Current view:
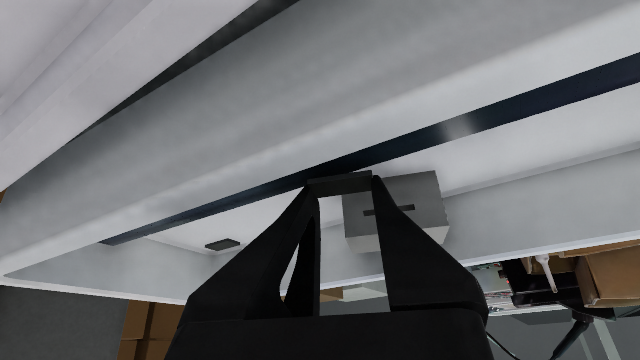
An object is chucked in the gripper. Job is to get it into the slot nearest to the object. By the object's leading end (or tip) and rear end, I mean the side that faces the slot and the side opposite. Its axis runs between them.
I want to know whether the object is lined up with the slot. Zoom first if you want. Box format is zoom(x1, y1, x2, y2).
zoom(290, 120, 480, 310)
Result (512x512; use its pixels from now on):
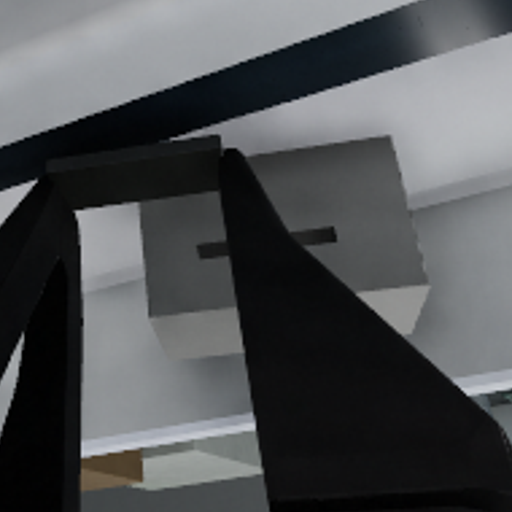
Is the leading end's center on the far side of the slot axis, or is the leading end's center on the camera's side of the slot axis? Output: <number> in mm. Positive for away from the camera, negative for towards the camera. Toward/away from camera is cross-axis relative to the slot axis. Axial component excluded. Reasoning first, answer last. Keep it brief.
Leading end at (147, 194), slot at (265, 243)
Gap along the axis ≈ 38.7 mm
Pushed straight in, it lands at (174, 272)
Its miss has a component of 12.5 px towards the camera
Scale that way ≈ 4.48 px/mm
Offset = 12.5 / 4.48 = 2.8 mm
Answer: -2.8
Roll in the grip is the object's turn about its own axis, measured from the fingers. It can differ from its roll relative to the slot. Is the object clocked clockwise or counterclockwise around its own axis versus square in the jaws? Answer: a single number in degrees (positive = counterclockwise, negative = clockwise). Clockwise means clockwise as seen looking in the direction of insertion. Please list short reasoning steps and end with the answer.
Across its leading end, its midline runs from (68, 205) to (229, 182)
Square in the fingers, that would run from (68, 204) to (229, 183)
So it's rolled about 1° counterclockwise
Answer: +1
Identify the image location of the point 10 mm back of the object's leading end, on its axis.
(137, 168)
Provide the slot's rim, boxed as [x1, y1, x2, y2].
[195, 226, 337, 260]
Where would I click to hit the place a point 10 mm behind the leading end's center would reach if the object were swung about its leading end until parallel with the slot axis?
(138, 168)
